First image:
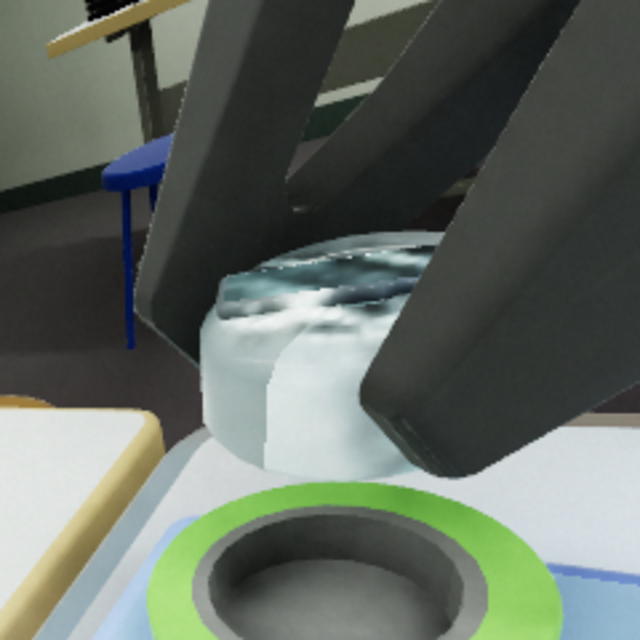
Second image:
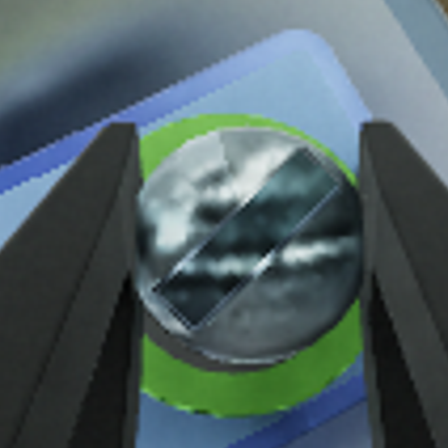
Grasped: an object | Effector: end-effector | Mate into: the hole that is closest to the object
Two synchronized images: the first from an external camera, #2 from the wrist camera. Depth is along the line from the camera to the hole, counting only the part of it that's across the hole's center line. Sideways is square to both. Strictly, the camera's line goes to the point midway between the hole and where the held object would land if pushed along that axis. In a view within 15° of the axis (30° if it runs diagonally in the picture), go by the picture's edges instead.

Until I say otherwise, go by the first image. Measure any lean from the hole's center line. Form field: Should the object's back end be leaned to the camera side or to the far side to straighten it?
The back end should be leaned 3° to the far side.

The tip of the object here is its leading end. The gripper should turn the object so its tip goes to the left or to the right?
So the tip goes to the right.

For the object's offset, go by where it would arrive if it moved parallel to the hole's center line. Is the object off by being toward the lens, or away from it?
Away from the lens, 1.3 mm.

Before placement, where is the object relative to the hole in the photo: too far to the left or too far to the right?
It's too far to the right.

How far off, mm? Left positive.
-1.0 mm
